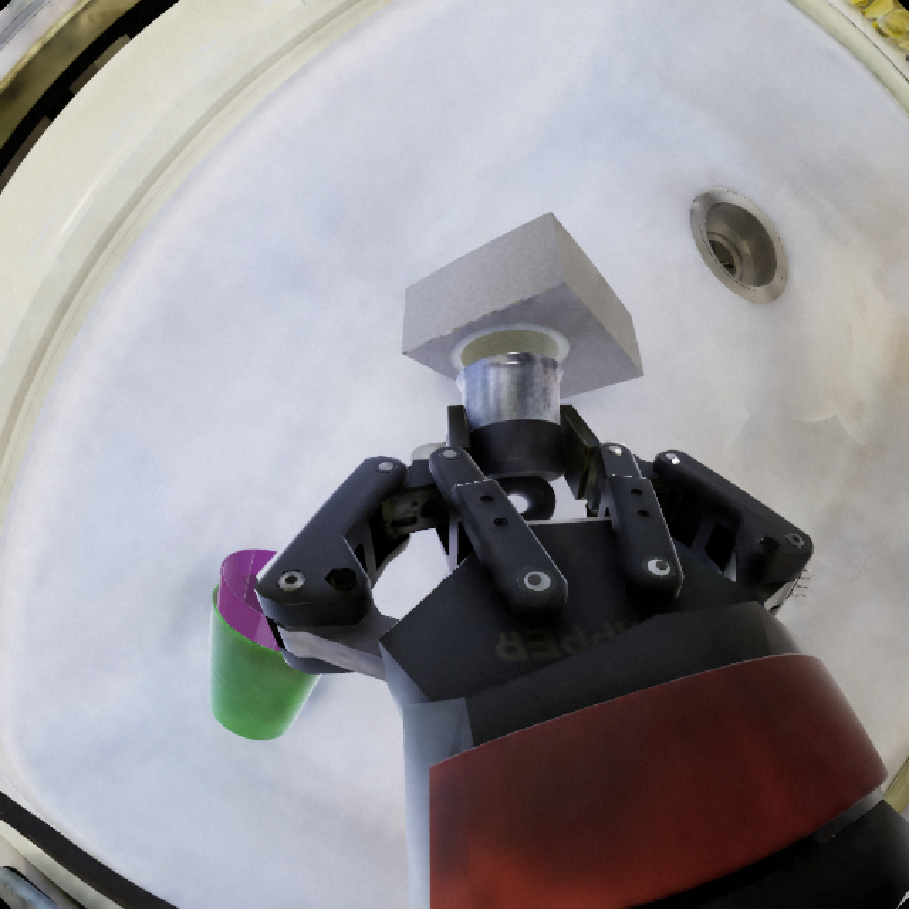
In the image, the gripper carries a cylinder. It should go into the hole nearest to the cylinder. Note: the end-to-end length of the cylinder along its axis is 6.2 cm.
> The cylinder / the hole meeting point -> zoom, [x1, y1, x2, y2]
[310, 150, 700, 540]
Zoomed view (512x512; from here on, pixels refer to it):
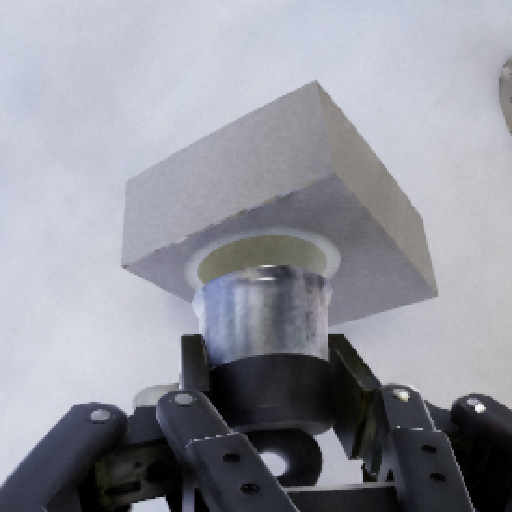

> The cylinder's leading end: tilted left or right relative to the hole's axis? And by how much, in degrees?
0.3 deg left

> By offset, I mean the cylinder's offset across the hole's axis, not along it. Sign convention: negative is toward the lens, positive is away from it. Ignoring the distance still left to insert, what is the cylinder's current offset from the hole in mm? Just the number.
-12.8

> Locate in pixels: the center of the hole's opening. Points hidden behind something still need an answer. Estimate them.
[262, 269]

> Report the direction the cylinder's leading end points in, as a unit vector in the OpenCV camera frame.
[-0.01, -0.96, 0.29]

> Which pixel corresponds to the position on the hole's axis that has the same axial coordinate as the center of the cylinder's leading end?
[265, 316]

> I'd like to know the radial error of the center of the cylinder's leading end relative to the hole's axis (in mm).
12.9
